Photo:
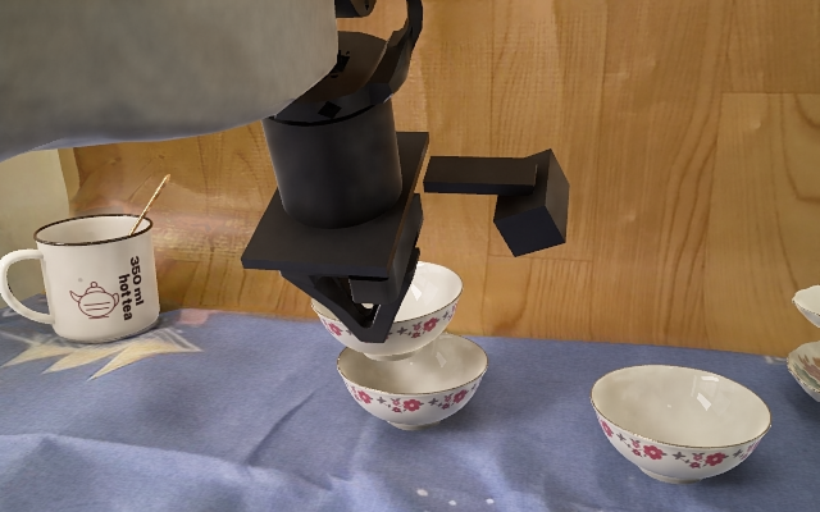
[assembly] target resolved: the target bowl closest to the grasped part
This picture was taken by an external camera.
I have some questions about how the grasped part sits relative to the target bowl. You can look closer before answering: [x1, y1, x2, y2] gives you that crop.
[240, 212, 540, 512]
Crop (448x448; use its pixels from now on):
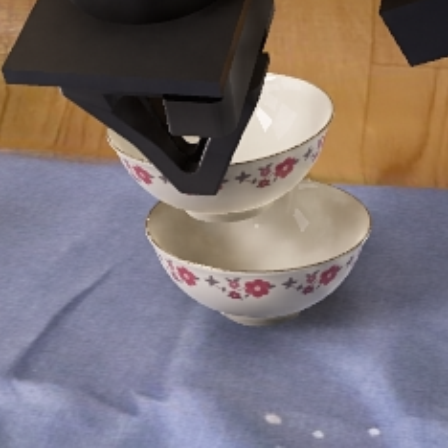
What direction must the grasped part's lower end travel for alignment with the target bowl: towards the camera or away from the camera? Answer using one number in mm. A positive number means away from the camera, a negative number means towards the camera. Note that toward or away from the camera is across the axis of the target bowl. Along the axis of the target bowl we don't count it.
-9.3
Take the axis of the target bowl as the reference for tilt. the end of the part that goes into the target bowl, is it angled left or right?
right
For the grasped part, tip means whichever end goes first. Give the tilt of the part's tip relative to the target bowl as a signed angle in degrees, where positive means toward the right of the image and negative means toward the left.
+5°
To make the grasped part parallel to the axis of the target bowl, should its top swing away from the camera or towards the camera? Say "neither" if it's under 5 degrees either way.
neither
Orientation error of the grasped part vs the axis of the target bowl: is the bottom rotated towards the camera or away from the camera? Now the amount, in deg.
away, 4 degrees
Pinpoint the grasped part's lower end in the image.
(229, 199)
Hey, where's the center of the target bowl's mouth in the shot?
(258, 219)
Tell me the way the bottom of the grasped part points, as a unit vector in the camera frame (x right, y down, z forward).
[0.09, 0.93, 0.36]
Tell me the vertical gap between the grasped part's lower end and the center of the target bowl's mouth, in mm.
4.6 mm
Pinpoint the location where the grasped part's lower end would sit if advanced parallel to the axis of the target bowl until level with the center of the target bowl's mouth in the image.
(229, 209)
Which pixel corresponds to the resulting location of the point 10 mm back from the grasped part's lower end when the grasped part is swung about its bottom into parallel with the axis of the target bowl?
(229, 177)
